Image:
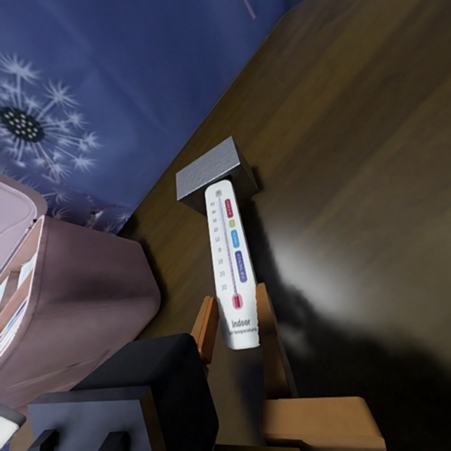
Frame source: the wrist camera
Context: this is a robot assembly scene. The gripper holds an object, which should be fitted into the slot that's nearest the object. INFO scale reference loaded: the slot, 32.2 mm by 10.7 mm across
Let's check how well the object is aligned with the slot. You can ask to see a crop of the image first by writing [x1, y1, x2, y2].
[130, 120, 290, 280]
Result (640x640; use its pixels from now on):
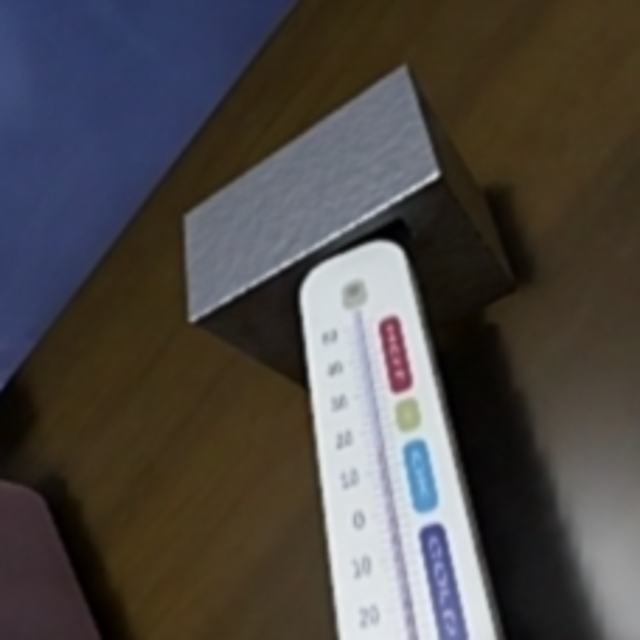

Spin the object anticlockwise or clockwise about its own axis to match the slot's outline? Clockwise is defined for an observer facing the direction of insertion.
Anticlockwise

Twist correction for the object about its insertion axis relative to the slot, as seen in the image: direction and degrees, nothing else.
counterclockwise 10°

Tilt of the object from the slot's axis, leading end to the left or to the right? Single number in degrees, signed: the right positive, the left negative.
1

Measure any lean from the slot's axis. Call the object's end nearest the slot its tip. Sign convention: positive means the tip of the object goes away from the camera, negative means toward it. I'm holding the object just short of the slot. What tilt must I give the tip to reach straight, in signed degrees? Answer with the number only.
-4

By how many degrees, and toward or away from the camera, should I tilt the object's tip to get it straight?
4 degrees, toward the camera.
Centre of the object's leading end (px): [352, 260]
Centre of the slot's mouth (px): [357, 253]
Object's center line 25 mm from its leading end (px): [365, 330]
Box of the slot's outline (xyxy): [305, 218, 413, 287]
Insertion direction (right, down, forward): [-0.18, -0.88, 0.45]
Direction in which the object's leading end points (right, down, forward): [-0.15, -0.85, 0.51]
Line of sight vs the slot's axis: 48 degrees
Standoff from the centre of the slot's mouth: 2.2 mm
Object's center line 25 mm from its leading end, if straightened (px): [367, 334]
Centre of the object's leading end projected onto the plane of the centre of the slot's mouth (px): [351, 254]
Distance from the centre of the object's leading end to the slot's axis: 1.8 mm
